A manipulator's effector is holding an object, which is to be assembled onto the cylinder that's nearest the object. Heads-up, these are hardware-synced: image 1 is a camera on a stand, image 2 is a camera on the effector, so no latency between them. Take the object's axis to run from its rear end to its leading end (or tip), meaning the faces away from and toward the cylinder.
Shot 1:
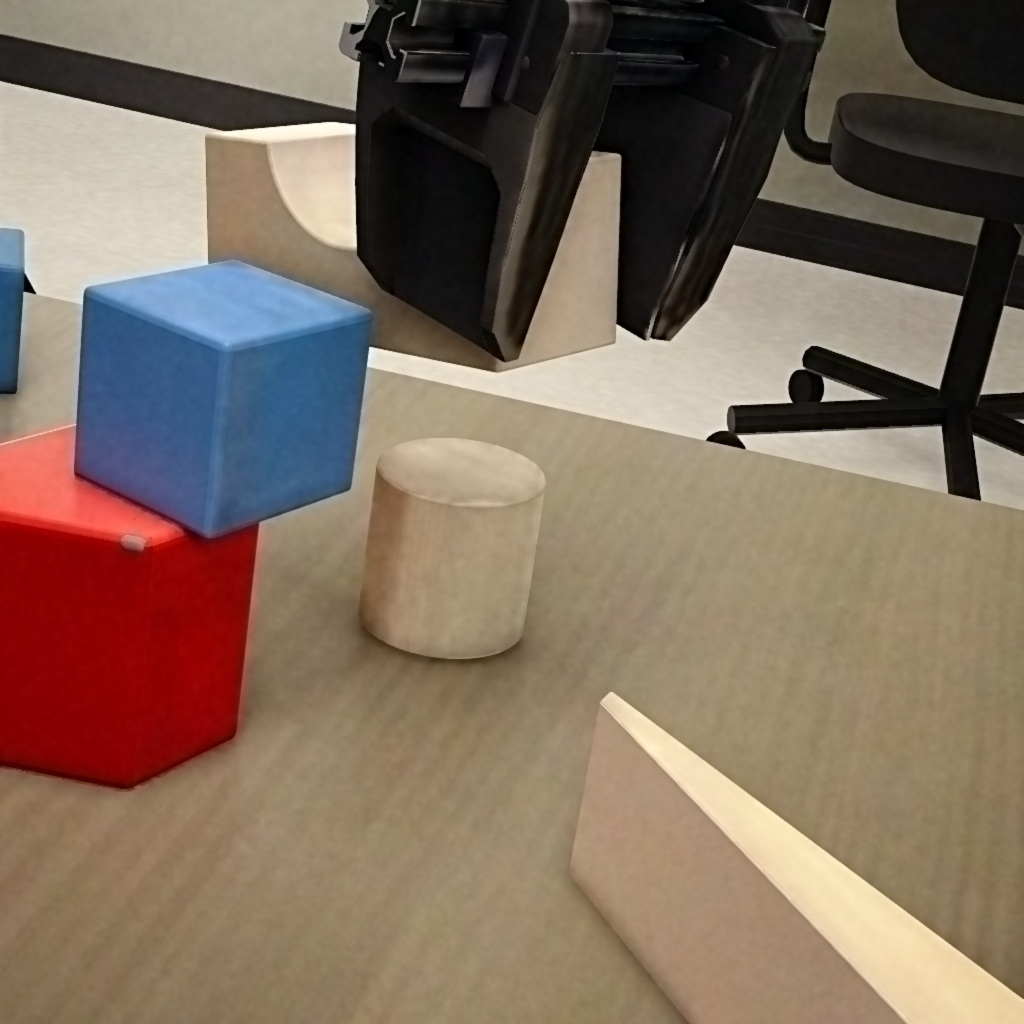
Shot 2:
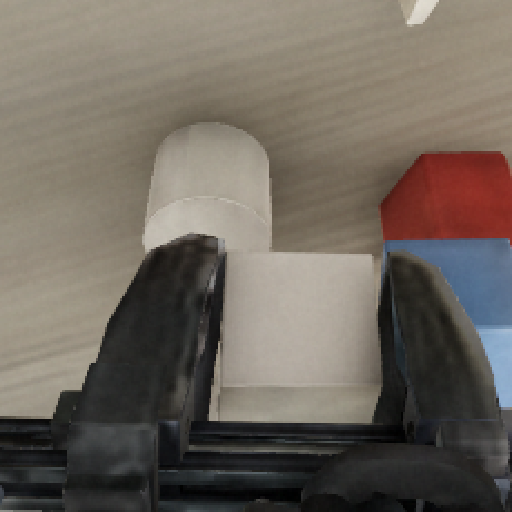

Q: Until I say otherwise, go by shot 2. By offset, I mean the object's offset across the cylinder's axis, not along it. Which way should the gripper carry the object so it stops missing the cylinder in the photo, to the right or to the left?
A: It should carry it to the left.
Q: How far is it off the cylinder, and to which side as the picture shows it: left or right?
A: 18.5 mm to the right
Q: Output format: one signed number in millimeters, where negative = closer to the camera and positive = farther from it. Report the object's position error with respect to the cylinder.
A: 1.2
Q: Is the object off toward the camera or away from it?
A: away
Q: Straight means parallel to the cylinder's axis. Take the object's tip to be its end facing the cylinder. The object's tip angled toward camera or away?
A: toward
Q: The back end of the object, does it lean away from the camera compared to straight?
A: Yes
